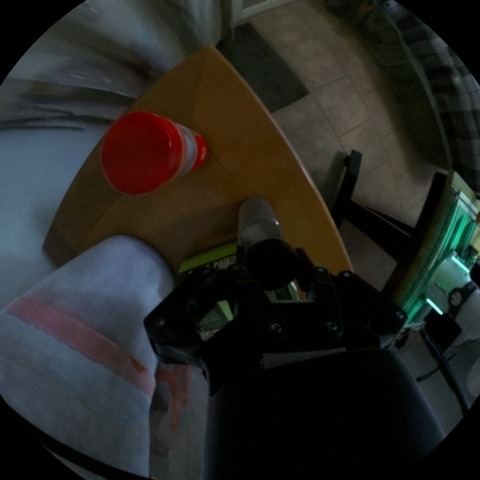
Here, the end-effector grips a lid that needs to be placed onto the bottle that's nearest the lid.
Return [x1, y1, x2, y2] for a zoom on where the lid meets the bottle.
[230, 210, 330, 310]
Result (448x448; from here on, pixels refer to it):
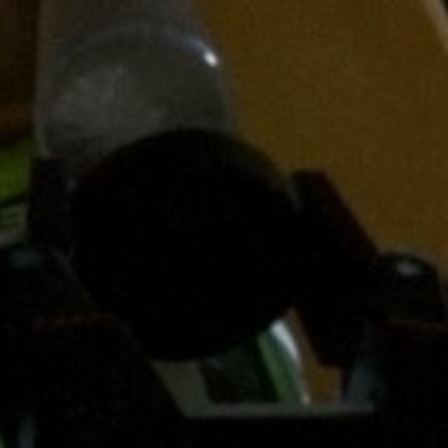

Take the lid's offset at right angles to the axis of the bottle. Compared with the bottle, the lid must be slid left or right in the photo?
Left

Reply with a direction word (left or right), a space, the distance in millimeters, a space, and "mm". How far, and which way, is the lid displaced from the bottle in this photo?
right 3.7 mm

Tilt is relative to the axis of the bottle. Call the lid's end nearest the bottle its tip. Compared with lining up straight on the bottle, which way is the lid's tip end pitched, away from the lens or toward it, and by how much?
Toward the lens, 3.4°

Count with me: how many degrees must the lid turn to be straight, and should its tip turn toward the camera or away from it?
3.4 degrees, away from the camera.

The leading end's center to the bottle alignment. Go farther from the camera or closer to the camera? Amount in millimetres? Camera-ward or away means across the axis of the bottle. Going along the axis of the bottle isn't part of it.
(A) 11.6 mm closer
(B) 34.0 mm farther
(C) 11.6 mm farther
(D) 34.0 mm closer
A

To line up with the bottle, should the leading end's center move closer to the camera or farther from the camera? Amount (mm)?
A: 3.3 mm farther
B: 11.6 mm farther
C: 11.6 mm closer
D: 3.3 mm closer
C

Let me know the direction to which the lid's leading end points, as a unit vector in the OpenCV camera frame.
[0.01, -0.49, 0.87]

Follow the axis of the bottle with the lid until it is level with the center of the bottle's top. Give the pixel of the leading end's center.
(166, 171)

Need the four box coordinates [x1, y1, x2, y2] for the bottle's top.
[48, 41, 227, 203]

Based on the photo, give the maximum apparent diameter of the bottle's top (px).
178 px

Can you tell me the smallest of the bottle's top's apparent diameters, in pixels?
160 px

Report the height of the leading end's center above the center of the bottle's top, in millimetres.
24.5 mm

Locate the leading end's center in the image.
(180, 233)
